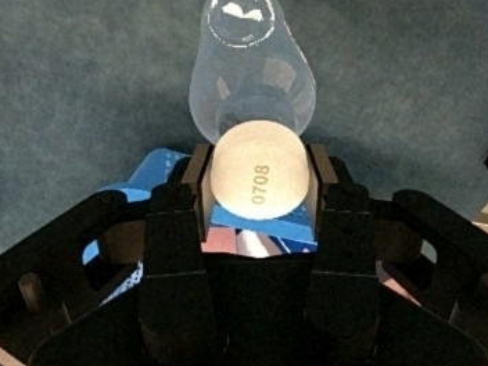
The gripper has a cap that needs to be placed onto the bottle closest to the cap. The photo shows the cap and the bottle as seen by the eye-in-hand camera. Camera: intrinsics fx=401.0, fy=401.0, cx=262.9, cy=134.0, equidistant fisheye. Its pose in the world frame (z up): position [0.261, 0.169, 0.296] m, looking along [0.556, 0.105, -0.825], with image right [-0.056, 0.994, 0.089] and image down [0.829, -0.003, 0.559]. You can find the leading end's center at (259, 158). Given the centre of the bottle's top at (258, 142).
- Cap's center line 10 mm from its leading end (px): (259, 174)
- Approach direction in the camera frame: [-0.09, -0.56, 0.82]
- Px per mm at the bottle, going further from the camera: 2.1
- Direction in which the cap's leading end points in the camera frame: [-0.01, -0.53, 0.85]
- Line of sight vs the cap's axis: 35 deg
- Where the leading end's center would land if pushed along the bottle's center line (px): (259, 152)
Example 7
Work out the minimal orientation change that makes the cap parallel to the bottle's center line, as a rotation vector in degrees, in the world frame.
[-5, 2, 0]
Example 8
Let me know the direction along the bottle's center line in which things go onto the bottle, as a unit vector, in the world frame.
[0.00, 0.00, -1.00]
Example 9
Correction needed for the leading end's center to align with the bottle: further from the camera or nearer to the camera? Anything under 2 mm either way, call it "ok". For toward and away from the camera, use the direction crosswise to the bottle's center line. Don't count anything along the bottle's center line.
Nearer
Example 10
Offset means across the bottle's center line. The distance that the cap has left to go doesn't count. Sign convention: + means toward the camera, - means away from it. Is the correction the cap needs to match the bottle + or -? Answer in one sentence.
The correction is +.
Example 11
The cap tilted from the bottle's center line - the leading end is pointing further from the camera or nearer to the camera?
Further
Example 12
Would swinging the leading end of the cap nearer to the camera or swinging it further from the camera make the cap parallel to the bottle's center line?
Nearer
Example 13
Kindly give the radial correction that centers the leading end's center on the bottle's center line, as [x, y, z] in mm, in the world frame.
[-4.6, -0.2, 0.0]
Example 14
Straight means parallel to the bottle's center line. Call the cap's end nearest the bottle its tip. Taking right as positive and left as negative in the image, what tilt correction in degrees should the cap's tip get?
-4°
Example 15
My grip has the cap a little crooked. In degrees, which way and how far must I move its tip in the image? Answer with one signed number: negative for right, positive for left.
4°
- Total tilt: 5 deg
